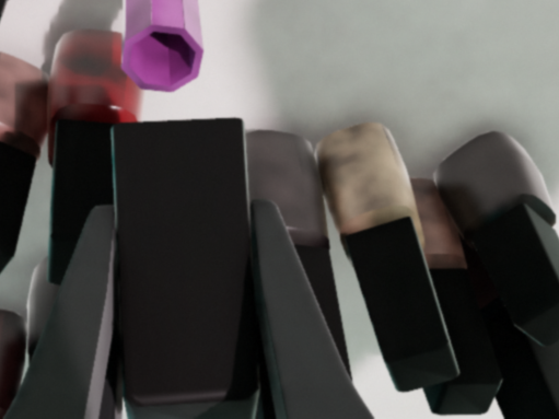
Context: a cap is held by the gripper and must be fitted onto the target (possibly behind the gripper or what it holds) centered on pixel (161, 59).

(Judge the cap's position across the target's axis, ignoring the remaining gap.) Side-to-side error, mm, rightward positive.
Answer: 2.0 mm
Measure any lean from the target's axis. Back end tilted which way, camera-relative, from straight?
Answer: Away from the camera.
